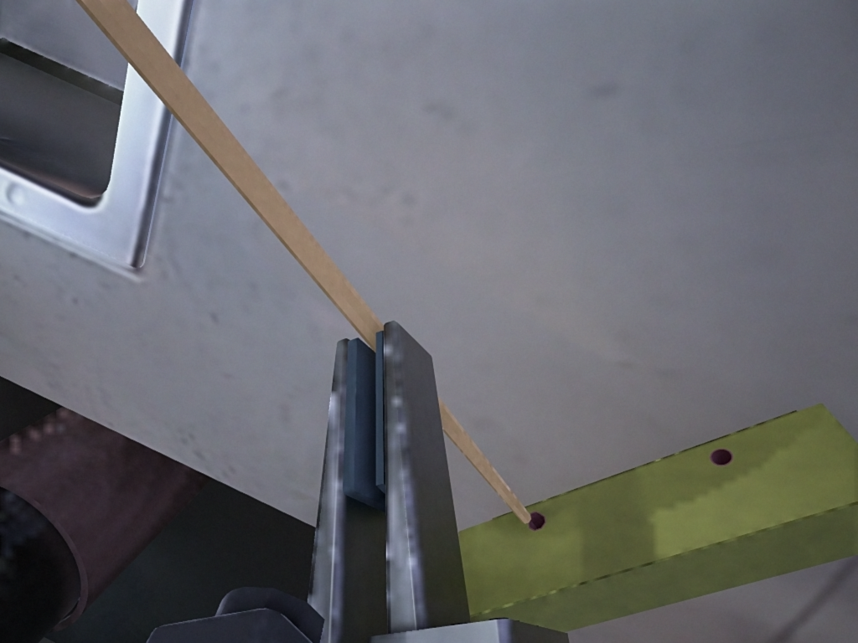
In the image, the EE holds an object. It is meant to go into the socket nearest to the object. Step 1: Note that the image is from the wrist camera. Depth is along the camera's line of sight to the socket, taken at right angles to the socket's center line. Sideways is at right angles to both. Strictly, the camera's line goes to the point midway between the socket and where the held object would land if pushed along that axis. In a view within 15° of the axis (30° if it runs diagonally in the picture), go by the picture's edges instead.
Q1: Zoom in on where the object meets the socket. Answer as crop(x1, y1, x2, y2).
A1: crop(470, 450, 570, 550)
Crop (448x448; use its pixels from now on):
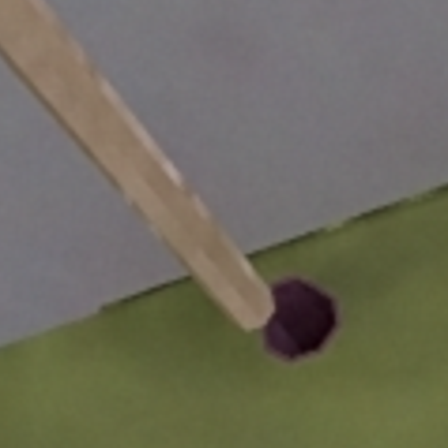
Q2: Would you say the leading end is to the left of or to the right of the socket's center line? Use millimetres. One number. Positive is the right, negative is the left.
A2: -2.6
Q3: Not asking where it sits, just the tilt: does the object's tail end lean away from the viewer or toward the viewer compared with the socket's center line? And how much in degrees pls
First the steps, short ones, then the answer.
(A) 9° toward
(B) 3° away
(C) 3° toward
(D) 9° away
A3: Leading end at [251, 302]
30 mm back along its center line: [121, 144]
If it were straight, that would be at [94, 111]
The difference has a component of 39.2 px toward the viewer
At about 8.45 px/mm, that's 39.2 / 8.45 = 4.6 mm
Its tail end leans asin(4.6 / 30) = 9° that way, so its leading end points away from the viewer
Answer: A
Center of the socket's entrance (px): [299, 316]
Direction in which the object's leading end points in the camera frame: [0.47, 0.67, 0.58]
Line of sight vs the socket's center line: 40°
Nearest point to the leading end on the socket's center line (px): [268, 278]
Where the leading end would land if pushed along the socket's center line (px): [282, 339]
